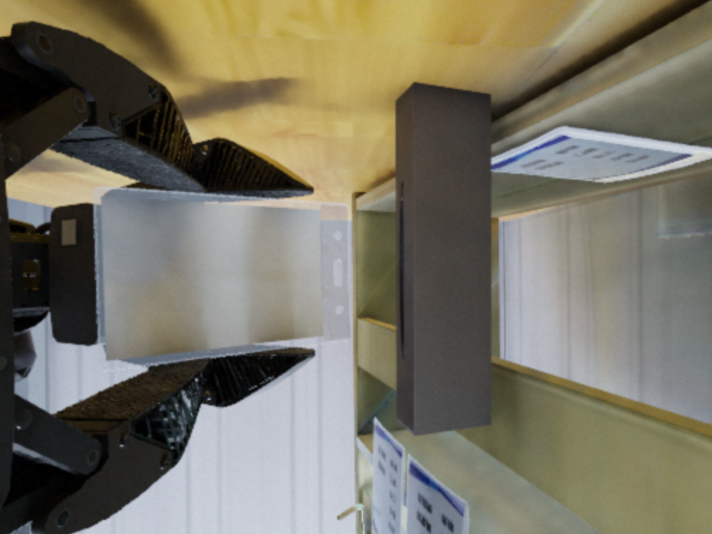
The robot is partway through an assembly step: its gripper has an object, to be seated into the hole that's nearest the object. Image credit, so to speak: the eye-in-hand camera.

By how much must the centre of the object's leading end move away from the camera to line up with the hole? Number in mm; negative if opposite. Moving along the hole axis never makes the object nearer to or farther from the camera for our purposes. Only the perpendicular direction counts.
-21.5
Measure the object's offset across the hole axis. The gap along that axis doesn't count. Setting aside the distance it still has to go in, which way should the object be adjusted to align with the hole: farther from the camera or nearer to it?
Nearer
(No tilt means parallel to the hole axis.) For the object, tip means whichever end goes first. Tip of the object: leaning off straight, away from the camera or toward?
Away
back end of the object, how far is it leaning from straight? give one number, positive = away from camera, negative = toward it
-12°
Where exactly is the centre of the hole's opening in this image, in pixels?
(401, 270)
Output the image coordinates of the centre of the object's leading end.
(350, 272)
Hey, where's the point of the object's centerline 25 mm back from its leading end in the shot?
(308, 273)
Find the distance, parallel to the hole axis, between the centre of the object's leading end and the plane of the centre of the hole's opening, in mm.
21.0 mm
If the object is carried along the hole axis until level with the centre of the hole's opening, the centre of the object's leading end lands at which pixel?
(385, 272)
